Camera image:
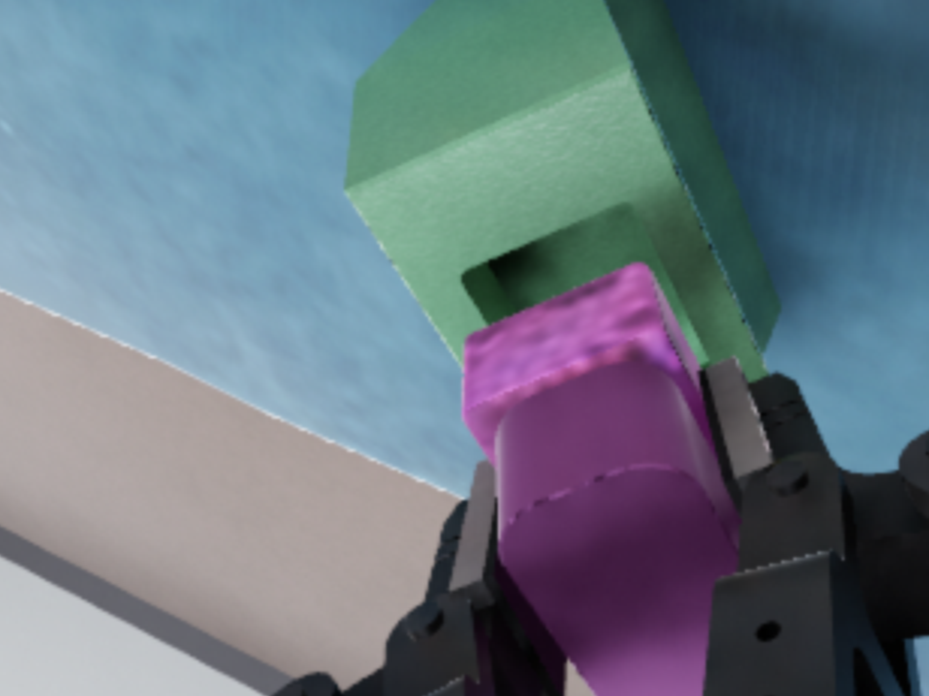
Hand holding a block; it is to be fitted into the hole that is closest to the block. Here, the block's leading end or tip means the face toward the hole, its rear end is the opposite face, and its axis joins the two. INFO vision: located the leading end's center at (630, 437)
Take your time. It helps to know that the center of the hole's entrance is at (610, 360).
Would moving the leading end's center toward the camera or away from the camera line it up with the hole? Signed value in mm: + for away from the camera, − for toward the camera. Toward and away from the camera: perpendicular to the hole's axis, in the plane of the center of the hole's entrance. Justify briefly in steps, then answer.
Leading end at (630, 437), hole at (610, 360)
Gap along the axis ≈ 27.5 mm
Pushed straight in, it lands at (605, 335)
Its miss has a component of 24.7 px toward the camera
Scale that way ≈ 3.93 px/mm
Offset = 24.7 / 3.93 = 6.3 mm
So: 6.3
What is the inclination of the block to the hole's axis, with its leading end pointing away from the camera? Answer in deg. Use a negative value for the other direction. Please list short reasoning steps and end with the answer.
If it were straight, the block would be seen about 46° from end-on
It's seen about 41° from end-on
Its rear end leans 46 - 41 = 5° toward the camera, so its leading end points away from the camera
So: 5
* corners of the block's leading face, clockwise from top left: (459, 337), (644, 257), (781, 525), (618, 588)
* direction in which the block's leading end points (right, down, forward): [-0.05, -0.46, 0.89]
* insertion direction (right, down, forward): [-0.11, -0.52, 0.85]
